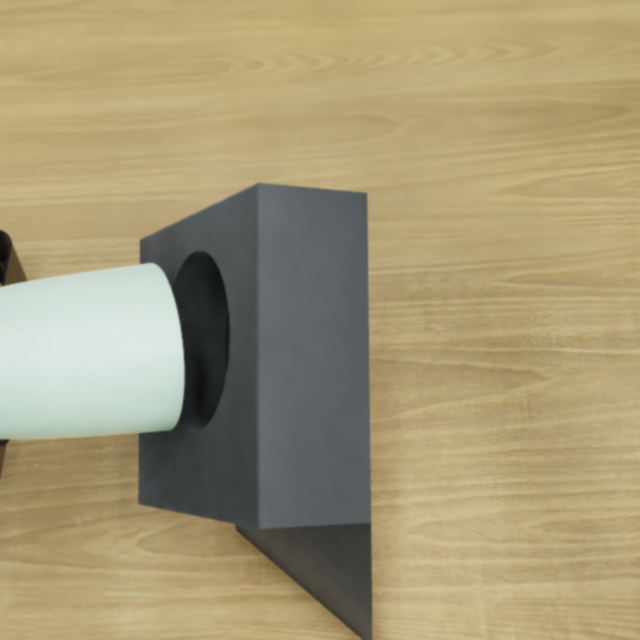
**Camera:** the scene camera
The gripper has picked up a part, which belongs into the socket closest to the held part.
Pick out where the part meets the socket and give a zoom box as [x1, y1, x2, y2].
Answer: [0, 210, 320, 530]
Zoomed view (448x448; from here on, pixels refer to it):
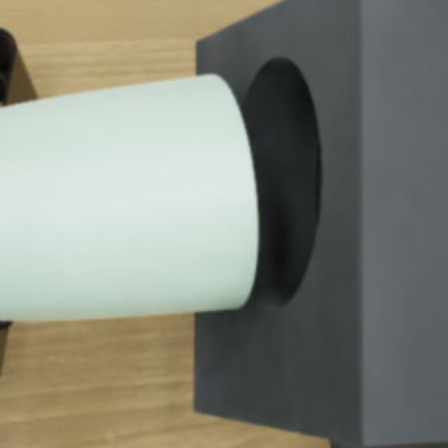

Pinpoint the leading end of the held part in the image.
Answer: (224, 190)

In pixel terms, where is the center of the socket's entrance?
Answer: (273, 182)

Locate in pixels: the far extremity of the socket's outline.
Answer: (231, 181)

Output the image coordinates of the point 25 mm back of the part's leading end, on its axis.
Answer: (149, 198)

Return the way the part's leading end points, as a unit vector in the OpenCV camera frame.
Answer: [0.92, -0.10, 0.39]

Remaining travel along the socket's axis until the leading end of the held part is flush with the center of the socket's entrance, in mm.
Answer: 8.2 mm

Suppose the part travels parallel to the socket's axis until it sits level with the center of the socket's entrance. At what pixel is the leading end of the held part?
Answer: (247, 191)

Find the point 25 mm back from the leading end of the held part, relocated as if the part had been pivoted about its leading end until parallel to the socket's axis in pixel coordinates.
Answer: (150, 189)

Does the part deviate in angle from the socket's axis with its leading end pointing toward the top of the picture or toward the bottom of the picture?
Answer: Up

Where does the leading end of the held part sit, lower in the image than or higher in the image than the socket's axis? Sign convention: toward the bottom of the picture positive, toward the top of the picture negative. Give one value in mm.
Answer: 3.1

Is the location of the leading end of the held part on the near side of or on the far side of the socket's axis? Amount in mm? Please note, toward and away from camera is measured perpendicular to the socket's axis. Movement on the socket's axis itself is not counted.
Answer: Far side, 24.6 mm

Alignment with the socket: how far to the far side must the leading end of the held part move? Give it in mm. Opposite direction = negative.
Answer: -24.6

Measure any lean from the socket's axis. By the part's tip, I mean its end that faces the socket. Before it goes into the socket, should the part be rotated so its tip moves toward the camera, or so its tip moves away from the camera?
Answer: It should be rotated so its tip moves away from the camera.
